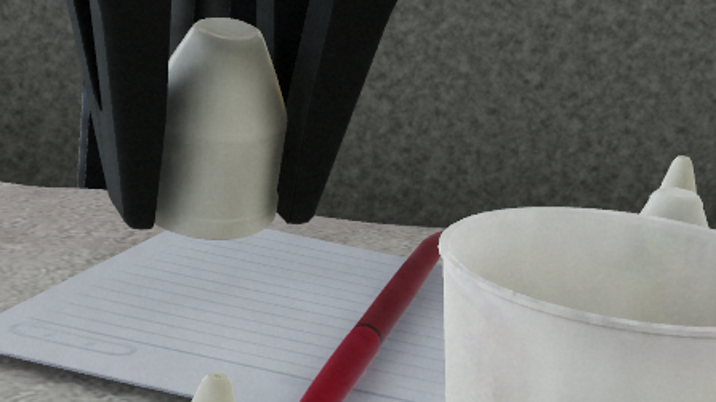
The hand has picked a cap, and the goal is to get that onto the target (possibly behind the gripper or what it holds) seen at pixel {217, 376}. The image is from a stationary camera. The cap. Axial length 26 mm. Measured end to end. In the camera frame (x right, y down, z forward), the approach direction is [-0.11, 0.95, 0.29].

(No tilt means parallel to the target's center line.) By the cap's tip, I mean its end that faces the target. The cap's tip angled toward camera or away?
away

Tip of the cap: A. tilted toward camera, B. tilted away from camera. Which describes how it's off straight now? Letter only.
B

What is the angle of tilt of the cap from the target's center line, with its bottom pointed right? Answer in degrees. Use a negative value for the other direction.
-3

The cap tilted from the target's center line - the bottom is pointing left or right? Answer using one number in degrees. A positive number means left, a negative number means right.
3

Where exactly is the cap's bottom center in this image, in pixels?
(204, 205)

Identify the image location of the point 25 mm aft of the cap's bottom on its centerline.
(227, 34)

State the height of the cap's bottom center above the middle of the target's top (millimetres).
24.8 mm

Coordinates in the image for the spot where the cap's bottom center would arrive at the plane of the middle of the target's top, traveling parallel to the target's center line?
(190, 375)

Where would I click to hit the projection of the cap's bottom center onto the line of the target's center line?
(231, 206)

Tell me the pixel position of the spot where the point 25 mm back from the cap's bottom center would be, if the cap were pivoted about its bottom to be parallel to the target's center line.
(219, 21)
